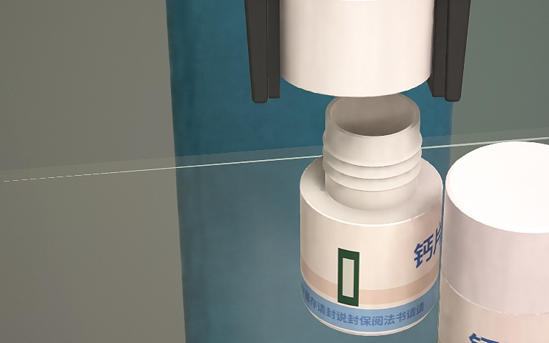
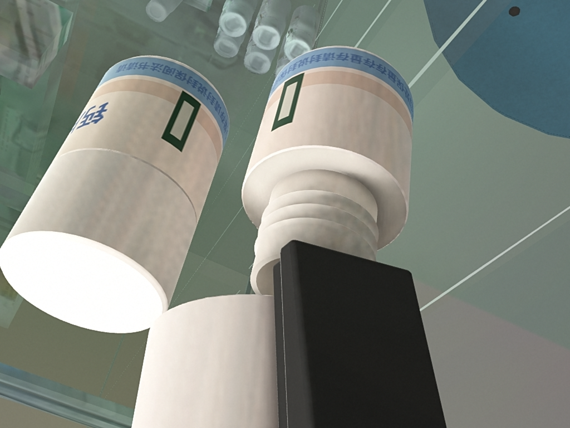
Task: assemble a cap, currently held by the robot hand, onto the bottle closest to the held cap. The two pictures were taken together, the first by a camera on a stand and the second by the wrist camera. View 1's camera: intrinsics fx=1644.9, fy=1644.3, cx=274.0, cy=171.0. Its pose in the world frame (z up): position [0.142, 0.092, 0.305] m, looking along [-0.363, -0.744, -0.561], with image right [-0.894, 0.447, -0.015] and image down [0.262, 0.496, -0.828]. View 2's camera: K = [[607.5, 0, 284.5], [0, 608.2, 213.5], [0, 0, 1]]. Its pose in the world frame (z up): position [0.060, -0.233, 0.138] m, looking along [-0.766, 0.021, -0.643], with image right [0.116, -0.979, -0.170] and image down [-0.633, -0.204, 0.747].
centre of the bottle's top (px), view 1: (372, 113)
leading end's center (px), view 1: (354, 68)
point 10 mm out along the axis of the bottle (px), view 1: (373, 81)
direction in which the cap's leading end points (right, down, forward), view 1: [0.00, 0.91, 0.42]
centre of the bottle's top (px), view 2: (309, 289)
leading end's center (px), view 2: (261, 345)
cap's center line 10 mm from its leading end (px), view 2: (257, 399)
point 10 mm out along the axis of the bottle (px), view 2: (302, 329)
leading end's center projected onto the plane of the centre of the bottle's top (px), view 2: (281, 254)
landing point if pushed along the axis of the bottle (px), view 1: (353, 135)

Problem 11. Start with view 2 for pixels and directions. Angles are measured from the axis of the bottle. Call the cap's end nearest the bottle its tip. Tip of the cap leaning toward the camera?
Yes

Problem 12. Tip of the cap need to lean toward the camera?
No

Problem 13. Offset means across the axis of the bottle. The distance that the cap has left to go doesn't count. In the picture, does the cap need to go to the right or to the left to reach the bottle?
It needs to go to the right.

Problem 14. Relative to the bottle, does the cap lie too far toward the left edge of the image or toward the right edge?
It lies too far toward the left edge.

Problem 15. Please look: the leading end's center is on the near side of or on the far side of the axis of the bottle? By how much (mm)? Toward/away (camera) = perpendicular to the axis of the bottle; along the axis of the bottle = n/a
10.2 mm to the near side

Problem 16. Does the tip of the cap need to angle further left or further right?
Further right

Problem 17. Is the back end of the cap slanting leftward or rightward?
It slants rightward.

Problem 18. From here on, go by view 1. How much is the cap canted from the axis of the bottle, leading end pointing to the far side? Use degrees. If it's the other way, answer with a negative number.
-9

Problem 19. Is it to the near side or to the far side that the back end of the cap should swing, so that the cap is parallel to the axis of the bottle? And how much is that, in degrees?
9° to the near side

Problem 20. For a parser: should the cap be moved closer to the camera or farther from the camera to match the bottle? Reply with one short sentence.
It should be moved farther from the camera.

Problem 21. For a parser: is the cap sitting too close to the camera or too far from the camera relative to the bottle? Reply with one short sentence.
It is too close to the camera.
